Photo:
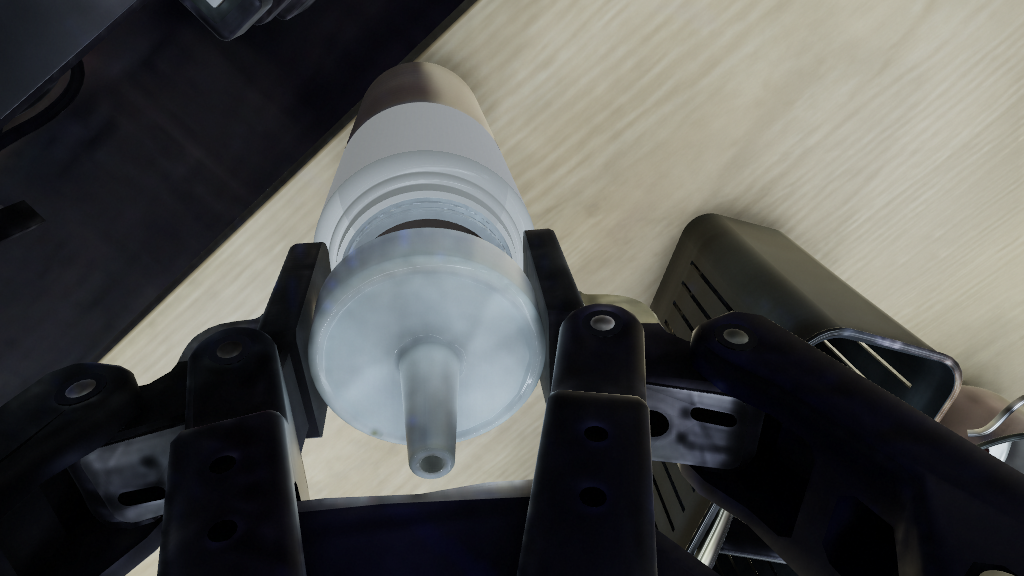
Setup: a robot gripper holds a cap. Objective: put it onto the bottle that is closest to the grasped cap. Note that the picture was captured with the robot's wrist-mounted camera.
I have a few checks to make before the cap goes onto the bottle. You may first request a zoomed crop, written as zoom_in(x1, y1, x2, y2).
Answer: zoom_in(190, 90, 580, 480)
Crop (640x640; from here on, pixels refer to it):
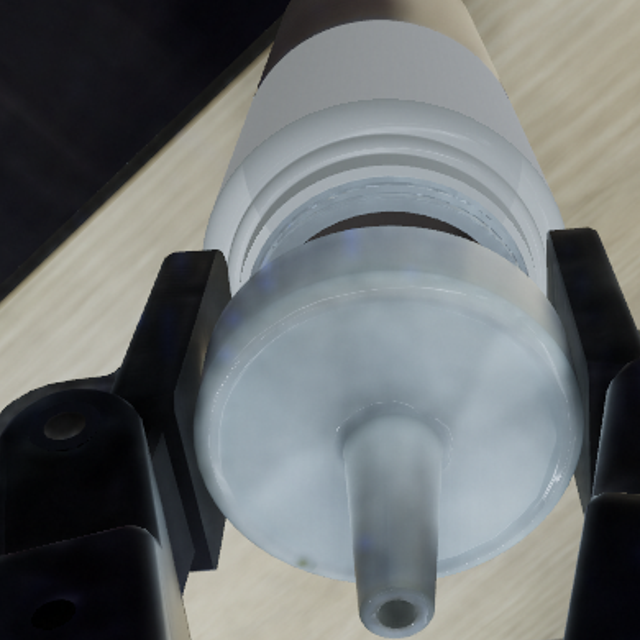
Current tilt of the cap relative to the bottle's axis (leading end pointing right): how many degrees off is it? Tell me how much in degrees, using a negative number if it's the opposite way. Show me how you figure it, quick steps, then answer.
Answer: Leading end at x=392, y=387
30 mm back along its center line: x=396, y=583
If it were straight, that would be at x=399, y=560
The difference has a component of 3.5 px left
At about 11.72 px/mm, that's 3.5 / 11.72 = 0.3 mm
Its back end leans asin(0.3 / 30) = 1° that way, so its leading end points right
Answer: 1
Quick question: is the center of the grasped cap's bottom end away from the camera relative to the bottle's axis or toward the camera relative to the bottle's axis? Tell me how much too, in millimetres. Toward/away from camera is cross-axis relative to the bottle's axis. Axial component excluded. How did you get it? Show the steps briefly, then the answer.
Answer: Leading end at x=392, y=387, bottle at x=392, y=328
Gap along the axis ≈ 14.2 mm
Pushed straight on, it lands at x=389, y=330
Its miss has a component of 1.1 px away from the camera
Scale that way ≈ 7.37 px/mm
Offset = 1.1 / 7.37 = 0.1 mm
Answer: away, 0.1 mm
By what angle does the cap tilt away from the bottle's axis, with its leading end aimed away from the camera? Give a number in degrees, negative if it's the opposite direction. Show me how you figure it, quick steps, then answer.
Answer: Leading end at x=392, y=387
30 mm back along its center line: x=396, y=583
If it were straight, that would be at x=399, y=560
The difference has a component of 23.7 px away from the camera
At about 9.25 px/mm, that's 23.7 / 9.25 = 2.6 mm
Its back end leans asin(2.6 / 30) = 5° that way, so its leading end points toward the camera
Answer: -5
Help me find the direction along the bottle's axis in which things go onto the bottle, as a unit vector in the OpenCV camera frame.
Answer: [-0.13, -0.44, 0.89]
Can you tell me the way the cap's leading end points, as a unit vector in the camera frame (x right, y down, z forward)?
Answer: [-0.12, -0.52, 0.85]
